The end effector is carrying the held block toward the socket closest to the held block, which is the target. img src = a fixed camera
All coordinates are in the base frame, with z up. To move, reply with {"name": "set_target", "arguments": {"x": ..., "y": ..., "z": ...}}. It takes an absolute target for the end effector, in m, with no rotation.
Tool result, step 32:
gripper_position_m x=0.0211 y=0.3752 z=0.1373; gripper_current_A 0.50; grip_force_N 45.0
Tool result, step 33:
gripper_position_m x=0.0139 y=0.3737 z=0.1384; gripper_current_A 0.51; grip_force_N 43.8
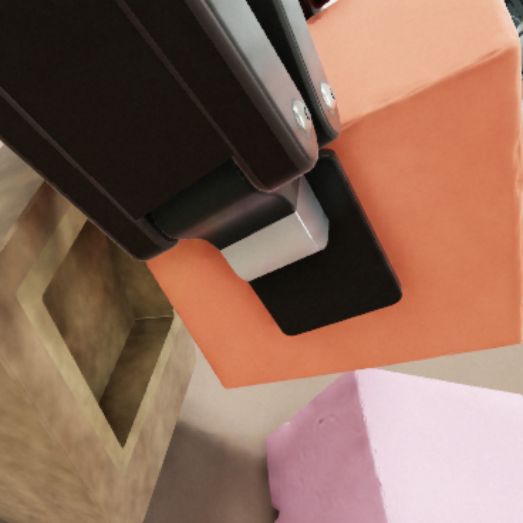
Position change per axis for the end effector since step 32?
x=-0.0072 y=-0.0015 z=0.0011
